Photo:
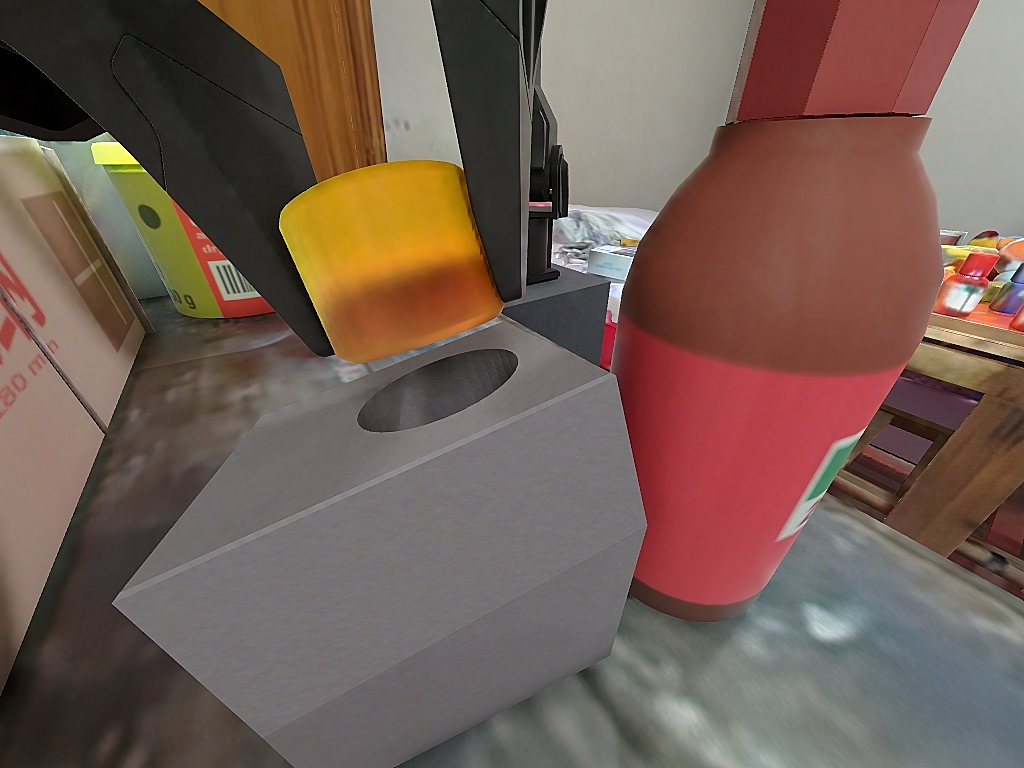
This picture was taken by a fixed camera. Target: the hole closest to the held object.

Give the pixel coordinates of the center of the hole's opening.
(438,383)
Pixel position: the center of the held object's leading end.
(428,336)
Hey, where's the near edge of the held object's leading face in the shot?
(433,343)
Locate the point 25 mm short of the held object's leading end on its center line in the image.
(379,205)
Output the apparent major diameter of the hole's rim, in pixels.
172 px
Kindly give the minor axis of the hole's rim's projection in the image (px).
56 px
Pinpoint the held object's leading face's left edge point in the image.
(345,364)
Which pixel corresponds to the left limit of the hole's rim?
(357,416)
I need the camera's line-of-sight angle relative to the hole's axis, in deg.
71°
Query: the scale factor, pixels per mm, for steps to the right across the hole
4.8
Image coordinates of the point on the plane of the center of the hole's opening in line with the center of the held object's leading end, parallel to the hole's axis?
(447,381)
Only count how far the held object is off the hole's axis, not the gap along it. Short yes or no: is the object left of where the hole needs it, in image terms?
No
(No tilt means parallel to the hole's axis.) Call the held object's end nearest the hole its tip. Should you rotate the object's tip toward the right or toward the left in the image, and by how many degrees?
Toward the right, 2°
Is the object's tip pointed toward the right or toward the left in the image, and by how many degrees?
Toward the left, 2°
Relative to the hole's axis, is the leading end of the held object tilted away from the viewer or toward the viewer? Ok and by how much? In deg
toward, 7°
